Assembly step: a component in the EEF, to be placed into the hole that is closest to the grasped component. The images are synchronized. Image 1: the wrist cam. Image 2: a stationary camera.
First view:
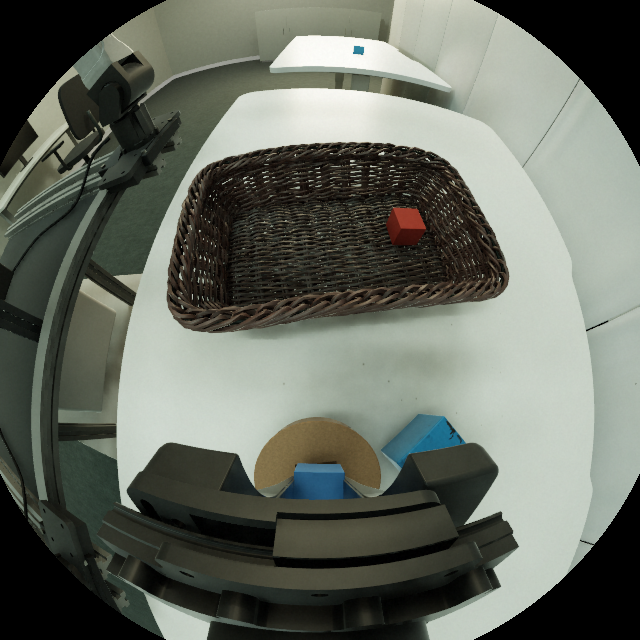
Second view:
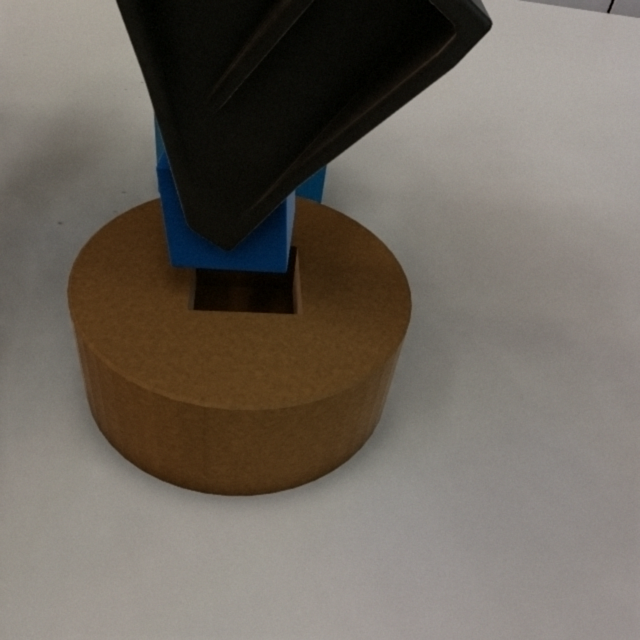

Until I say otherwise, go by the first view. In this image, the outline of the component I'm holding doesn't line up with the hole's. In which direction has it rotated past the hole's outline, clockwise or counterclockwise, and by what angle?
Clockwise, 7°.
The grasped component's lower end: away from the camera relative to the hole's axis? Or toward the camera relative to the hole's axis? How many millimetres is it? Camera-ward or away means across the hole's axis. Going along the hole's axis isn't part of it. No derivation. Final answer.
toward, 3.2 mm
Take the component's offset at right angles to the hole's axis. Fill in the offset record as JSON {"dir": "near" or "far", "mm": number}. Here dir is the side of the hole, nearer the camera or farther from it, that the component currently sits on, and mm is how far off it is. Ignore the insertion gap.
{"dir": "near", "mm": 3.2}
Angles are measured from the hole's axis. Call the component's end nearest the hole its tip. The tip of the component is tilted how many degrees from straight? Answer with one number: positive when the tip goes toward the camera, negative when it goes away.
-5°
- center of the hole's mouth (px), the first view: (317, 481)
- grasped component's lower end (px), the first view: (318, 483)
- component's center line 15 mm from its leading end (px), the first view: (318, 489)
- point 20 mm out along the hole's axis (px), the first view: (317, 491)
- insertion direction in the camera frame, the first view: [-0.02, 0.31, 0.95]
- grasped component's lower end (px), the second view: (236, 237)
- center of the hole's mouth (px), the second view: (246, 275)
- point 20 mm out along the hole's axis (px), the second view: (249, 216)
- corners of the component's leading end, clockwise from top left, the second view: (192, 204), (295, 210), (286, 274), (170, 267)
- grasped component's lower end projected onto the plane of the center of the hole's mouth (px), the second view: (235, 273)
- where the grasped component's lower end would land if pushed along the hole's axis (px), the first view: (318, 477)
